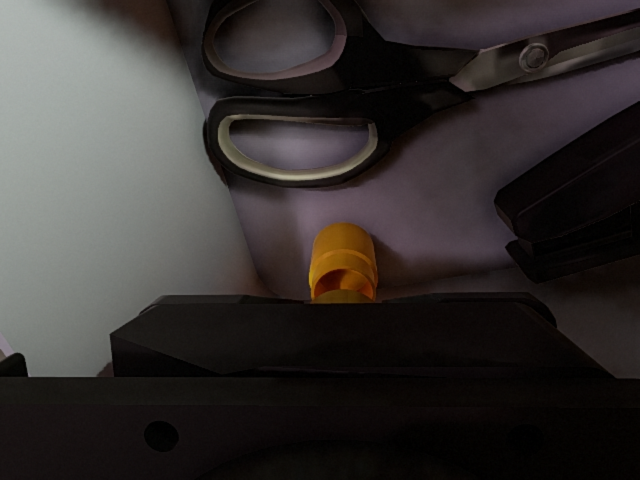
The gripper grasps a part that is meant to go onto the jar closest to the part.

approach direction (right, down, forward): [0.05, -0.45, 0.89]
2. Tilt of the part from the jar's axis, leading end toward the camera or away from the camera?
away
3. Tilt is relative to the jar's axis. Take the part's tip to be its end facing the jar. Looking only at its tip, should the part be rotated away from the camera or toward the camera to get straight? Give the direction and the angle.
Toward the camera, 9°
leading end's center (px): [342, 328]
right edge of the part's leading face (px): [385, 328]
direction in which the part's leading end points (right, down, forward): [0.05, -0.31, 0.95]
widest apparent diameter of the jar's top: 65 px
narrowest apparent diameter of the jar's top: 54 px
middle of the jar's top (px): [343, 293]
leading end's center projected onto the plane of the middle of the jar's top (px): [342, 294]
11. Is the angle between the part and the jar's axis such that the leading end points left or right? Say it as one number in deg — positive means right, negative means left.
0
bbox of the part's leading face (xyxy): [300, 289, 385, 364]
